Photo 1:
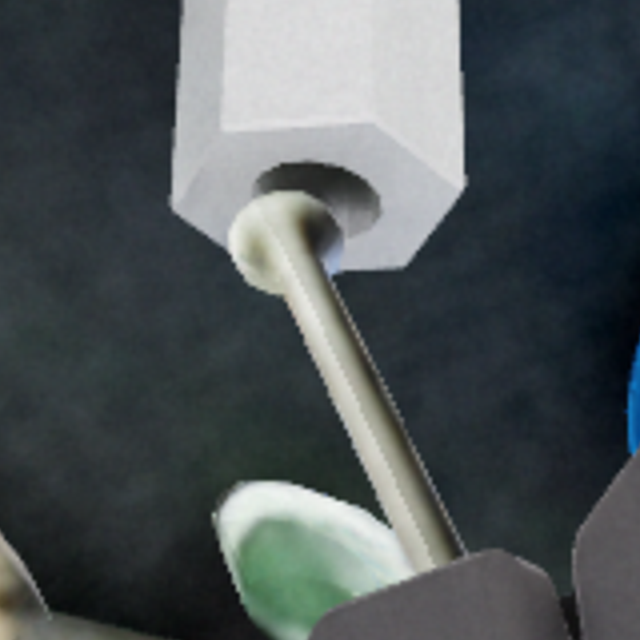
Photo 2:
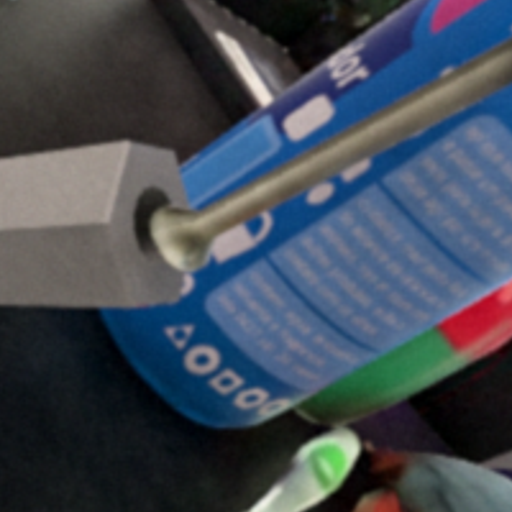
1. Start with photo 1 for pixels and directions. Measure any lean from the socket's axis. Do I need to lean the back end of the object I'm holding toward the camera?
No.
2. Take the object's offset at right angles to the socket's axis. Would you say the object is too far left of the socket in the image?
Yes
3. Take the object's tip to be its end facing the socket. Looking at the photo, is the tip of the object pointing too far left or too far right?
It's pointing too far left.
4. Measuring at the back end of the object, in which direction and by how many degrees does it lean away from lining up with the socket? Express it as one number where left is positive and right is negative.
-16°
